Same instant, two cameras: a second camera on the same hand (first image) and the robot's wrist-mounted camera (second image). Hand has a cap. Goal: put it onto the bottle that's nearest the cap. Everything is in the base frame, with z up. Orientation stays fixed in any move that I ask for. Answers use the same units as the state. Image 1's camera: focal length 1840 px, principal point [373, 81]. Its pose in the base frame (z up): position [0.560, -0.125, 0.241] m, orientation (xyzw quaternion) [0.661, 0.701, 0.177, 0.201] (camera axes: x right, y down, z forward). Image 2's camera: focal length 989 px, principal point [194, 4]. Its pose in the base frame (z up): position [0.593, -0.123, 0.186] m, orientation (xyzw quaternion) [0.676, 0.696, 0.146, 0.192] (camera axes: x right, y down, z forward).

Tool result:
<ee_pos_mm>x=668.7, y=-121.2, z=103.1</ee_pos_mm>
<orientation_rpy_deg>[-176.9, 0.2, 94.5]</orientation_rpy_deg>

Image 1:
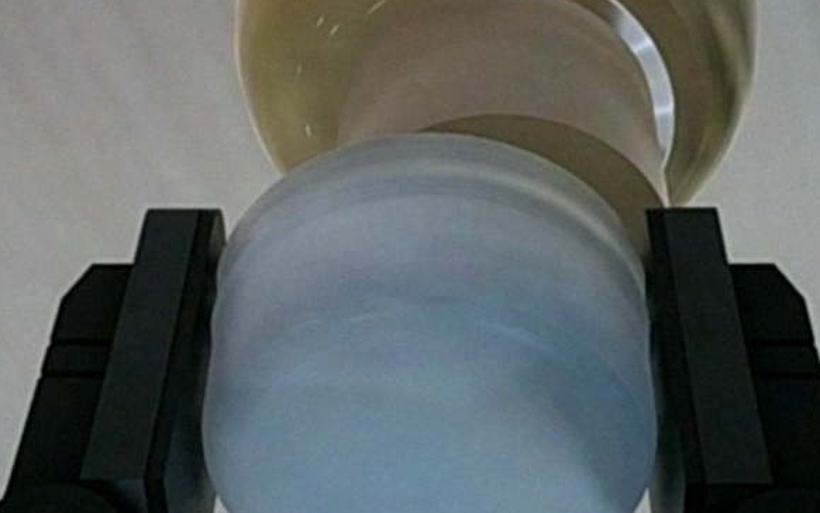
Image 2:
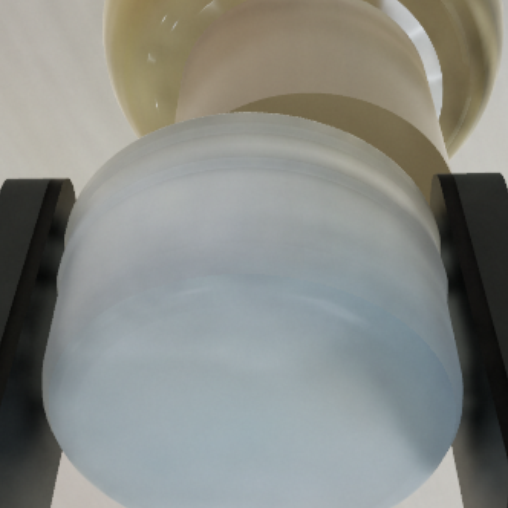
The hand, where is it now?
x=668.7, y=-121.2, z=103.1
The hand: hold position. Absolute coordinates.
x=668.7, y=-121.2, z=103.1
